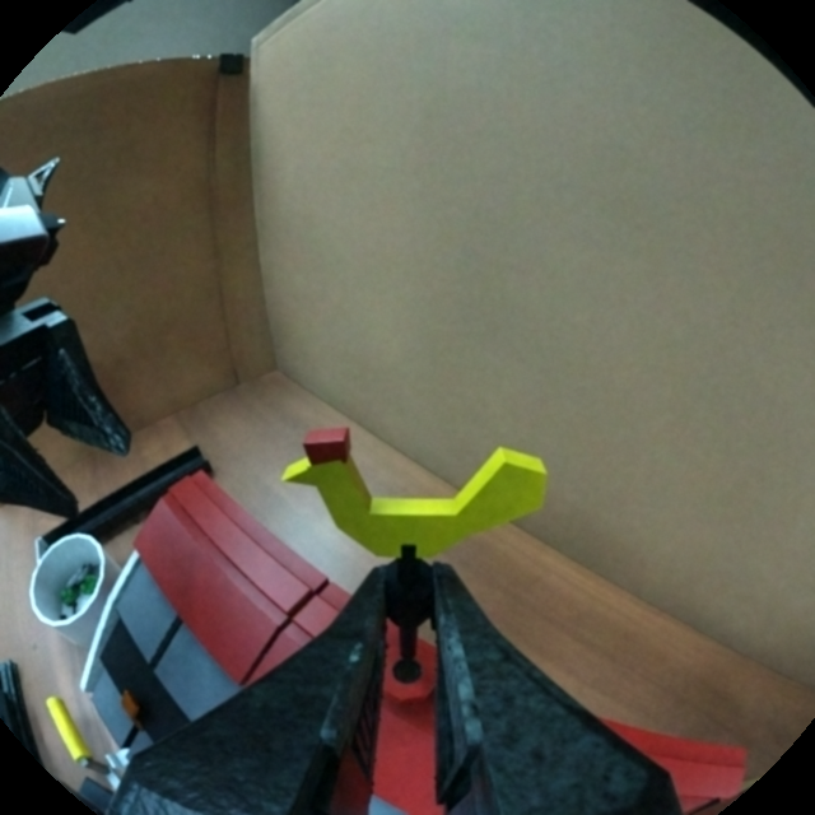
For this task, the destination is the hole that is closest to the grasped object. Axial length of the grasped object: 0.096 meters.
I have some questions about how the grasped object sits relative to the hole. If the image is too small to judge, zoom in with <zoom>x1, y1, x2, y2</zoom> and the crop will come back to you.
<zoom>350, 580, 480, 710</zoom>
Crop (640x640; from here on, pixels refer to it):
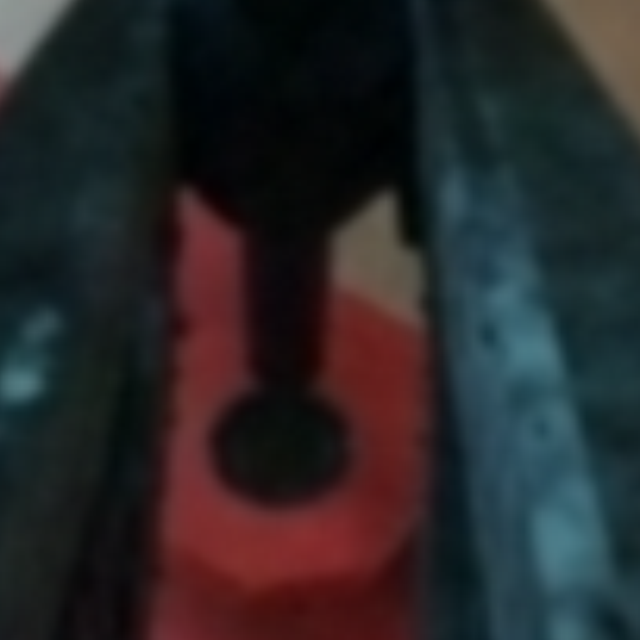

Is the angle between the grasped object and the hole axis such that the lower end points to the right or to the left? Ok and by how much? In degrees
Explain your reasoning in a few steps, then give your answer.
Lower end at (285, 386)
50 mm back along its center line: (287, 34)
If it were straight, that would be at (304, 148)
The difference has a component of 15.6 px to the left
At about 19.77 px/mm, that's 15.6 / 19.77 = 0.8 mm
Its rear end leans asin(0.8 / 50) = 1° that way, so its lower end points to the right
Answer: 1 deg right

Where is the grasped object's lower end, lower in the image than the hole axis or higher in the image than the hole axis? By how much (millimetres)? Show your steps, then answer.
Lower end at (285, 386), hole at (280, 446)
Gap along the axis ≈ 2.3 mm
Pushed straight in, it lands at (284, 393)
Its miss has a component of 53.2 px toward the top of the picture
Scale that way ≈ 11.97 px/mm
Offset = 53.2 / 11.97 = 4.4 mm
Answer: 4.4 mm higher

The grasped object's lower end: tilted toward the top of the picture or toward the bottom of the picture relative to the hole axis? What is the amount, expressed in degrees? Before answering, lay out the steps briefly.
Lower end at (285, 386)
50 mm back along its center line: (287, 34)
If it were straight, that would be at (304, 148)
The difference has a component of 117.2 px toward the top of the picture
At about 17.0 px/mm, that's 117.2 / 17.0 = 6.9 mm
Its rear end leans asin(6.9 / 50) = 8° that way, so its lower end points toward the bottom of the picture
Answer: 8 deg down

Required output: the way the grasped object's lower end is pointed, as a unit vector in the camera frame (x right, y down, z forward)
[0.00, 0.89, 0.45]

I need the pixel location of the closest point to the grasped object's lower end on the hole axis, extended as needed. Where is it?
(280, 440)
